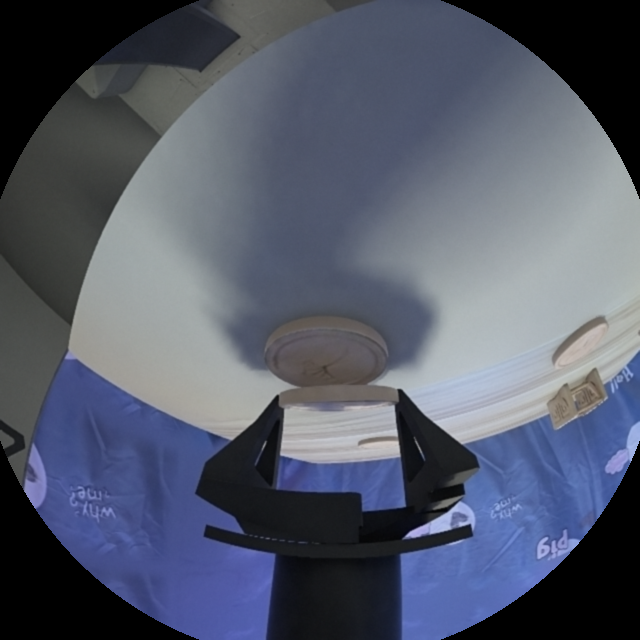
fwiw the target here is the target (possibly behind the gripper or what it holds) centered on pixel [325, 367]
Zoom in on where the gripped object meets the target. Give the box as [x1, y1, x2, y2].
[160, 280, 430, 550]
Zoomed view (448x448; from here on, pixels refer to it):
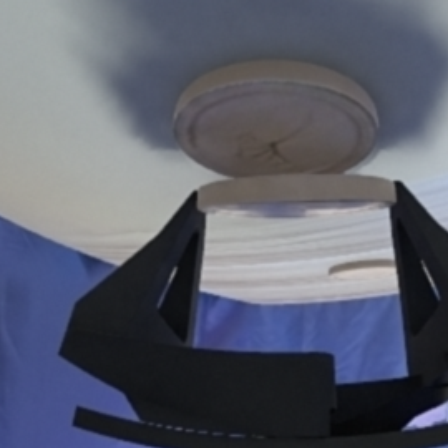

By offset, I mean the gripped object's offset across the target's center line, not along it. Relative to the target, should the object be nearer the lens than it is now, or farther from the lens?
Nearer

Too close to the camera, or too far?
Too far.
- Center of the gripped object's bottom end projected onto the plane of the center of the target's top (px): (296, 165)

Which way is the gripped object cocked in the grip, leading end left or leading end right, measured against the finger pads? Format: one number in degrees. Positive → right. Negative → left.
0
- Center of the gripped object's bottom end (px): (296, 190)

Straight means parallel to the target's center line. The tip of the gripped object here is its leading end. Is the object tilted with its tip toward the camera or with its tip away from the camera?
It's tilted 15° with its tip toward the camera.

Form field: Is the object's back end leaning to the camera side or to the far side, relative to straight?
The back end leans 15° to the far side.
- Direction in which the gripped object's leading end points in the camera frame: [0.00, -0.90, 0.44]
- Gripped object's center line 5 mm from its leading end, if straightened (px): (296, 202)
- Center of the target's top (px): (275, 144)
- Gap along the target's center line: 11.7 mm
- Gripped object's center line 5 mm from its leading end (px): (296, 202)
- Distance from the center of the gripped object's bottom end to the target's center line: 19.6 mm
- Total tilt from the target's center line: 15 degrees
